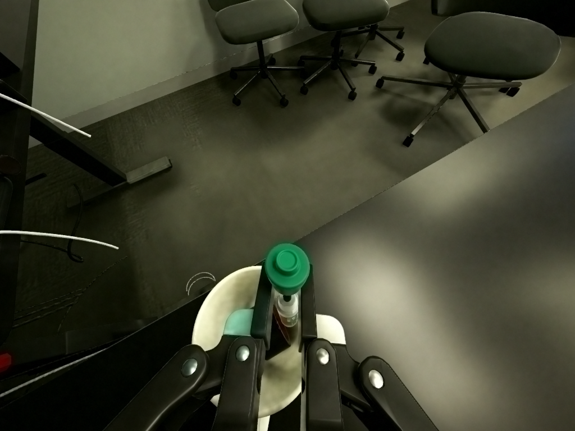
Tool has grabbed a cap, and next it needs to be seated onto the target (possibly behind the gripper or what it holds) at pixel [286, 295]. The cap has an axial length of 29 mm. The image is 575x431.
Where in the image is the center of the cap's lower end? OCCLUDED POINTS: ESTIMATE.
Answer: [286, 278]
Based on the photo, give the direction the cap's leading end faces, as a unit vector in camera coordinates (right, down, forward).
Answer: [-0.01, 0.55, 0.83]
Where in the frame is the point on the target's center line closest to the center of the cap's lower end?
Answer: [282, 291]
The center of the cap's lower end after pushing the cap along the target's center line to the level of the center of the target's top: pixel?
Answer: [290, 284]
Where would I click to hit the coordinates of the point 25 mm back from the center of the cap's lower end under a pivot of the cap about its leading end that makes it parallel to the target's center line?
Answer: [282, 269]
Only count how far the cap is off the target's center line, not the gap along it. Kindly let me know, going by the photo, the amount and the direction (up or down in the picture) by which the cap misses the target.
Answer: Up, 6.3 mm
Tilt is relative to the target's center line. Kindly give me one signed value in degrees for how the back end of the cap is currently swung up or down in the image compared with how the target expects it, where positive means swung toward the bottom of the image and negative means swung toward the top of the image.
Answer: -7°
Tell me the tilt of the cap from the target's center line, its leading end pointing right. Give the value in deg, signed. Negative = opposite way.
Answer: -5
